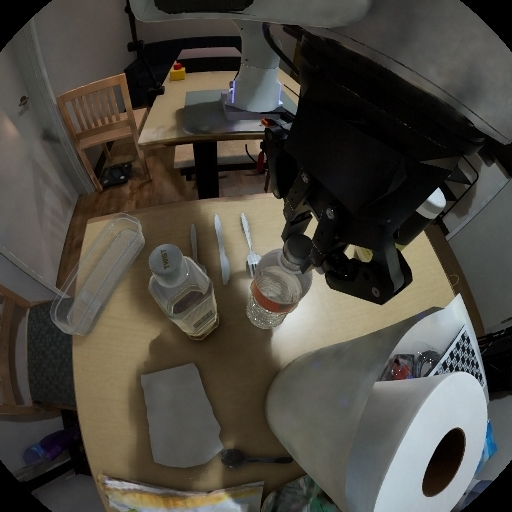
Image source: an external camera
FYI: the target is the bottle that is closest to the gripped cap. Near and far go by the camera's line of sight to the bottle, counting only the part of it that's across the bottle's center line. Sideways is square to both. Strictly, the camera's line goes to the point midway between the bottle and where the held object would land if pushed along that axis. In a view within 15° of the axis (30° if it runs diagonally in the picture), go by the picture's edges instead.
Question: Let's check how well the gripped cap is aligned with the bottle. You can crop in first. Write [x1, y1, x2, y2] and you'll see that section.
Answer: [240, 200, 340, 300]
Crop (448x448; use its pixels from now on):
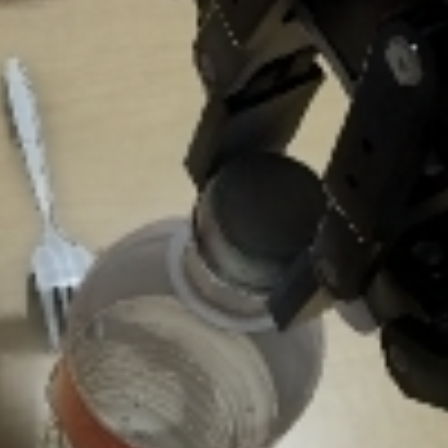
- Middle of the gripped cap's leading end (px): [262, 229]
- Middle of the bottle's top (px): [248, 245]
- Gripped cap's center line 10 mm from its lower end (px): [272, 210]
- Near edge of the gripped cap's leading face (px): [231, 289]
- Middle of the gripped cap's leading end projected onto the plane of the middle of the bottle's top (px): [258, 236]

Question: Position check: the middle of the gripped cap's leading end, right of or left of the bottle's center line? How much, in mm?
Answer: Right, 1.0 mm

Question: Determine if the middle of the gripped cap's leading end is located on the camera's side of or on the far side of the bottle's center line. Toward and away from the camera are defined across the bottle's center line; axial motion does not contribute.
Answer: Far side

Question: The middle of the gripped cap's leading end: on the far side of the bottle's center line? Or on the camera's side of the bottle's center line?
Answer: Far side

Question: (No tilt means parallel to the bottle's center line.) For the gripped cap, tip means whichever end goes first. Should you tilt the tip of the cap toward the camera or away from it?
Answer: toward

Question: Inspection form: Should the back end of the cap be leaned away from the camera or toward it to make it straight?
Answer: The back end should be leaned 9.3° away from the camera.
